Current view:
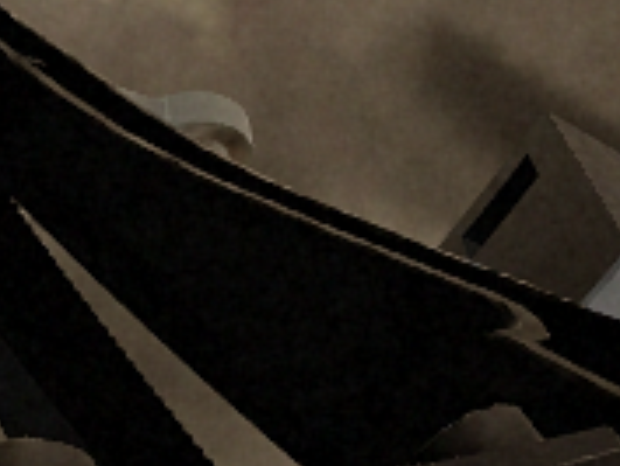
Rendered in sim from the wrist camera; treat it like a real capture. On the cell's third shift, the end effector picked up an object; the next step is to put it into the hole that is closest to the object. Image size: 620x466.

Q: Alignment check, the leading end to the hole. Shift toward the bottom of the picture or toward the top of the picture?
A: up

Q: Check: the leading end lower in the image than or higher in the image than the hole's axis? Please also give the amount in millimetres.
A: lower, 8.2 mm

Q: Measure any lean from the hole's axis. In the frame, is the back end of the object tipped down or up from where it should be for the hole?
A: down

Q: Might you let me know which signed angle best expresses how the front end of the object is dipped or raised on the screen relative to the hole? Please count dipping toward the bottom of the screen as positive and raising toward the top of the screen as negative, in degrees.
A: -10.1°

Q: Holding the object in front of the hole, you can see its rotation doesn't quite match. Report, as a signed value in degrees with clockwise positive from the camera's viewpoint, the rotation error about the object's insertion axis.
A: +15.5 degrees

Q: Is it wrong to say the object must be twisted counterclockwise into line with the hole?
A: No

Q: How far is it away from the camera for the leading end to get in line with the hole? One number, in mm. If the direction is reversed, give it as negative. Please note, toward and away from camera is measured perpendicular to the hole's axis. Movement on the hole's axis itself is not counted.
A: 2.9

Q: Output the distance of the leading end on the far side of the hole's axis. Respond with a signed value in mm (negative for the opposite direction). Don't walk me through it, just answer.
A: -2.9

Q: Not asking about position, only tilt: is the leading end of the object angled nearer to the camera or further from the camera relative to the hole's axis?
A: further

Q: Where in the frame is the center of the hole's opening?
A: (499, 207)

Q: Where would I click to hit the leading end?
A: (242, 159)

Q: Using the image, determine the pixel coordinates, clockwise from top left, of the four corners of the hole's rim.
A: (527, 153), (539, 175), (470, 260), (461, 236)

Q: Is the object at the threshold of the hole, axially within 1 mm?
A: no

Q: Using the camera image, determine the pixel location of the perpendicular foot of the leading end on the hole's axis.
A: (273, 88)

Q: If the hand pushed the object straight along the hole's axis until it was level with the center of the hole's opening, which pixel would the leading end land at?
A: (477, 275)
